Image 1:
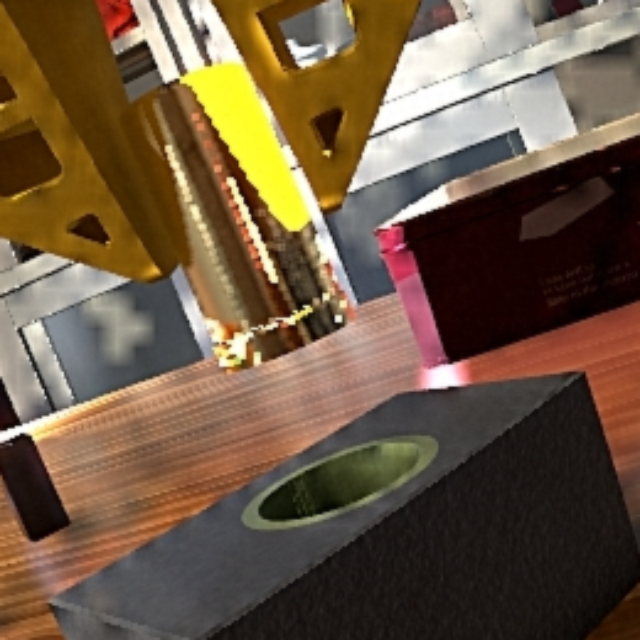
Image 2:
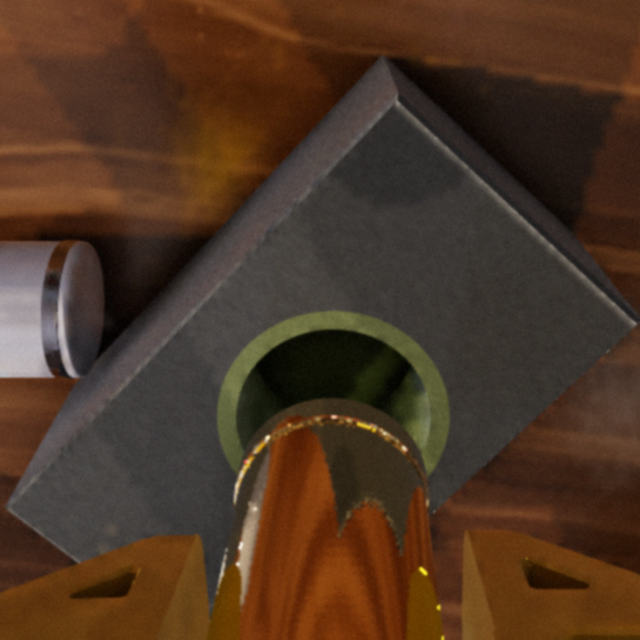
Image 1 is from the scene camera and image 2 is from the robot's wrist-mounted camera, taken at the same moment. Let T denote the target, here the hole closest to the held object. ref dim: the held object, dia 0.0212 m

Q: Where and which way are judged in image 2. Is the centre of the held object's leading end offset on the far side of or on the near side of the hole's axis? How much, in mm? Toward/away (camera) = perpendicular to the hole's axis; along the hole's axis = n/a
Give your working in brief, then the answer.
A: Image 2: leading end at [332, 484], hole at [333, 419]
Image 1: leading end at [289, 344], hole at [339, 480]
Let g be the gap along the axis, d the offset away from image 2's camera, and s the offset to the right in image 2
s ≈ -0.1 mm
In image 2 it looks 7.1 mm out along the axis: 0.48 g + 0.88 d = 7.1
In image 1 it looks 21.3 mm out along the axis: 0.96 g - 0.27 d - 0.06 s = 21.3
Solving: g = 21.2 mm, d = -3.5 mm
Answer: 3.5 mm to the near side
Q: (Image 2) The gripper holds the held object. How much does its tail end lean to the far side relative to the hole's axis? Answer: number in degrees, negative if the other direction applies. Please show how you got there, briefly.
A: If it were straight, the held object would be seen about 32° from end-on
It's seen about 32° from end-on
Its tail end leans 32 - 32 = 0°
Answer: 0
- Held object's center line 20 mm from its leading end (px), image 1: [237, 220]
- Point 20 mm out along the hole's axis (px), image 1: [290, 356]
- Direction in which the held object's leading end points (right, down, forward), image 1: [0.39, 0.91, 0.12]
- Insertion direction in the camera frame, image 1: [0.38, 0.92, 0.14]
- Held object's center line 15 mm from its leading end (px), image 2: [329, 569]
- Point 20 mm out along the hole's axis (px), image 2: [333, 506]
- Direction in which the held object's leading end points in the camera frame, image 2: [0.01, -0.25, 0.97]
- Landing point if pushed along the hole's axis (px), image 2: [332, 395]
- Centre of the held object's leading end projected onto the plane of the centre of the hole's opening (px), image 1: [340, 472]
